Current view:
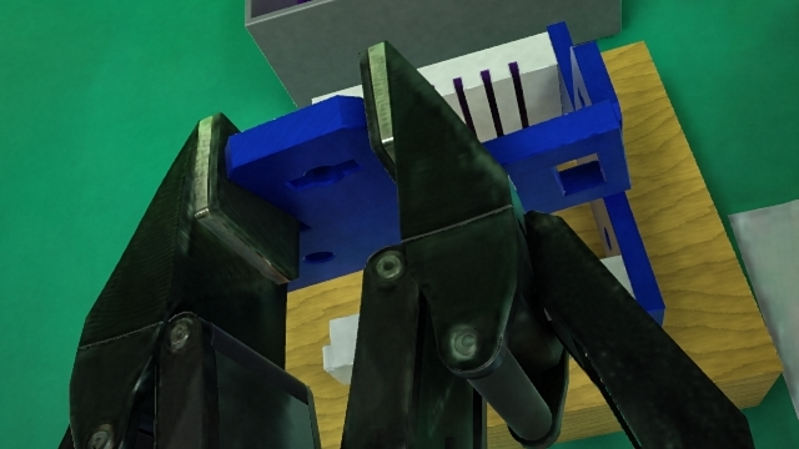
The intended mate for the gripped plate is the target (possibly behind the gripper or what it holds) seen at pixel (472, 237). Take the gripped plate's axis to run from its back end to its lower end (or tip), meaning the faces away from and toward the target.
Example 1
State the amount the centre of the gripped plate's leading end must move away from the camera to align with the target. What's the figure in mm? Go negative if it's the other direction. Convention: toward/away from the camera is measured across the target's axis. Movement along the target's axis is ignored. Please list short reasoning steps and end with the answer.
Lower end at [422, 240], target at [472, 237]
Gap along the axis ≈ 56.7 mm
Pushed straight on, it lands at [465, 321]
Its miss has a component of 73.7 px toward the camera
Scale that way ≈ 2.79 px/mm
Offset = 73.7 / 2.79 = 26.4 mm
=> +26.4
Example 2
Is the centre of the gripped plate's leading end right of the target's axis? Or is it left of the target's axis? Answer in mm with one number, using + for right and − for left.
-13.2
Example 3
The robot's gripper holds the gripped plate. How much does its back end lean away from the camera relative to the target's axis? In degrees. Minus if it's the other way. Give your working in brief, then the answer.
Lower end at [422, 240]
50 mm back along its center line: [329, 167]
If it were straight, that would be at [356, 118]
The difference has a component of 28.3 px toward the camera
At about 4.24 px/mm, that's 28.3 / 4.24 = 6.7 mm
Its back end leans asin(6.7 / 50) = 8° that way, so its lower end points away from the camera
=> -8
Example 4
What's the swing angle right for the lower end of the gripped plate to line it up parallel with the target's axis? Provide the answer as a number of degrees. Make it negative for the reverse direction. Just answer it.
-9
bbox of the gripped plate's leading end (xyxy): [246, 165, 632, 305]
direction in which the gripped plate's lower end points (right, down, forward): [0.36, 0.29, 0.89]
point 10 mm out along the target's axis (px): [466, 223]
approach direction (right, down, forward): [0.27, 0.47, 0.84]
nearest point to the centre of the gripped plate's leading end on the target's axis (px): [433, 140]
